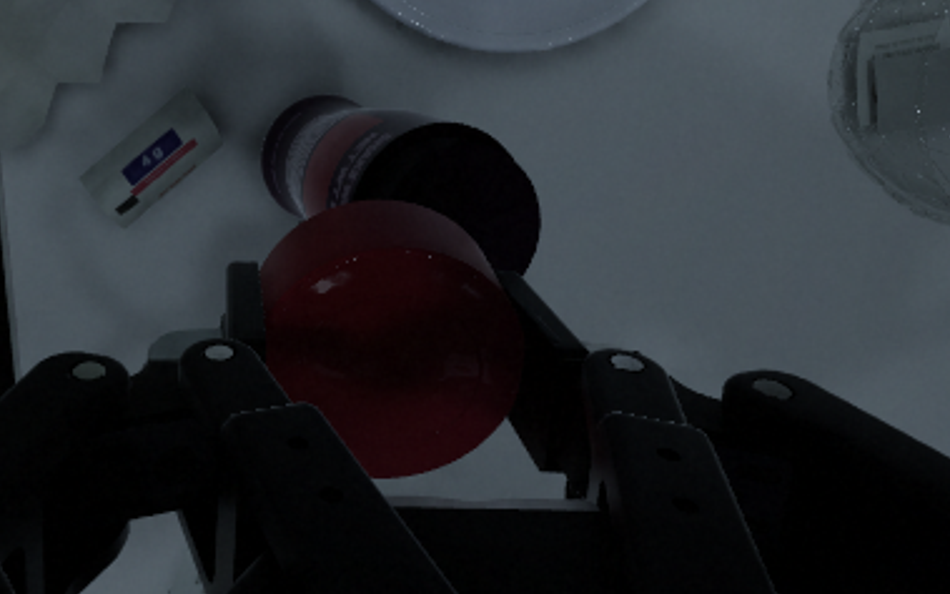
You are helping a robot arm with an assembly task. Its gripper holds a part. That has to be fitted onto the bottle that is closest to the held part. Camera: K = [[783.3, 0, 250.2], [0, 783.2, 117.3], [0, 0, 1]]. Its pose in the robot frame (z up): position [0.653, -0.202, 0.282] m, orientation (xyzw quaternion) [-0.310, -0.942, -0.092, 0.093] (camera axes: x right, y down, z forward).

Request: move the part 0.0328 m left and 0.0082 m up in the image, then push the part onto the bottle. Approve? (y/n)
No. That move goes the wrong way. Swing the part's rear end 13 deg right and 12 deg up in the image, pivoting on its leading end. Move the part 0.0328 m right and 0.0082 m up in the image. Then guide it straight on.
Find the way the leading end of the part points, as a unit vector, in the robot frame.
[-0.31, -0.04, -0.95]
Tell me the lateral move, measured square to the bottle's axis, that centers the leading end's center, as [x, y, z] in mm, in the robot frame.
[-31.4, 12.4, 0.0]
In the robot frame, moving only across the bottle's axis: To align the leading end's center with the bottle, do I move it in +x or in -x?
-x
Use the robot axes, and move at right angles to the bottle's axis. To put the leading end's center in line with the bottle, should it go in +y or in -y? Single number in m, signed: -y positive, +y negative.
-0.0124
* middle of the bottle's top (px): (463, 230)
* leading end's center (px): (372, 309)
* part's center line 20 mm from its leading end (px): (389, 372)
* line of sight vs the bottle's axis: 32 deg
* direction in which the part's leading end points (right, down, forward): [0.00, -0.32, 0.95]
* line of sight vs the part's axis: 34 deg
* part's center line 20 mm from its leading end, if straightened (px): (415, 349)
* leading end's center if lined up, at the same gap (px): (519, 259)
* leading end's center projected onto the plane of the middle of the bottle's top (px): (333, 273)
